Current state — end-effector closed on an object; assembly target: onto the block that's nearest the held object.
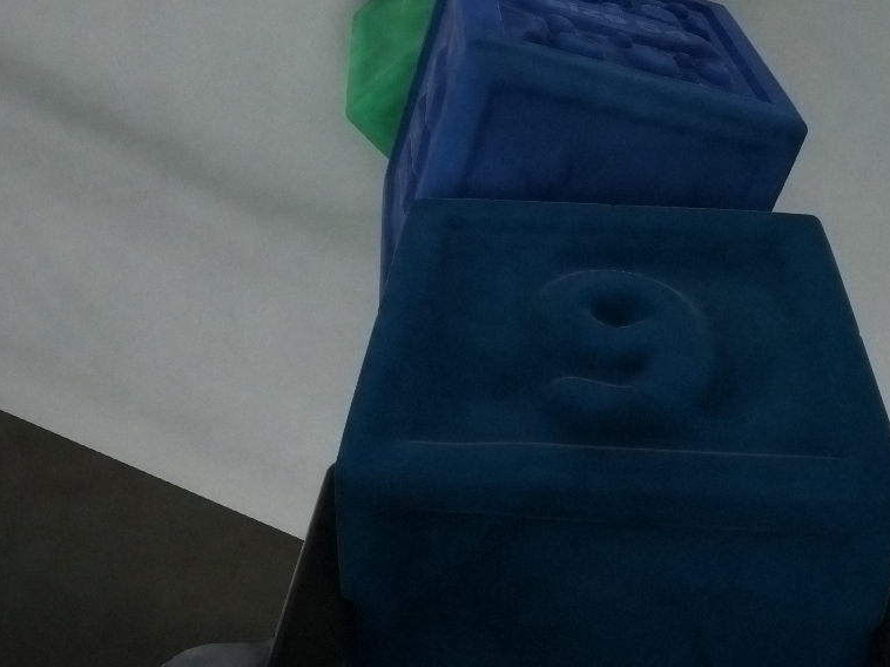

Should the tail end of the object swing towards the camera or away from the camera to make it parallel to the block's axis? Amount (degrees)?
away, 2°

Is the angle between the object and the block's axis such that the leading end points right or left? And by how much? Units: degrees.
right, 8°

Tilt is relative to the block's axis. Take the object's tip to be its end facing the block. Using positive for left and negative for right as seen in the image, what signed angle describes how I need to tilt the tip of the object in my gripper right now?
8°

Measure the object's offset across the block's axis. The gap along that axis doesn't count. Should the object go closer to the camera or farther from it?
Closer

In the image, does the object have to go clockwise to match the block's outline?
Yes.

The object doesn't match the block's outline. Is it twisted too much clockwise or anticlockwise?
anticlockwise

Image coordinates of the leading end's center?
(602, 363)

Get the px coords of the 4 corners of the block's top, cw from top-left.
(468, 39), (815, 128), (684, 403), (375, 344)

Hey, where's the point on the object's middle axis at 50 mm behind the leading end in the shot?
(606, 647)

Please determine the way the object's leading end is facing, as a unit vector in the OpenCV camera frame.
[0.05, -0.50, 0.87]

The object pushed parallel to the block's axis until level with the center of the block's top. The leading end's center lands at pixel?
(584, 289)

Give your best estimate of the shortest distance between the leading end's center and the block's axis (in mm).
9 mm
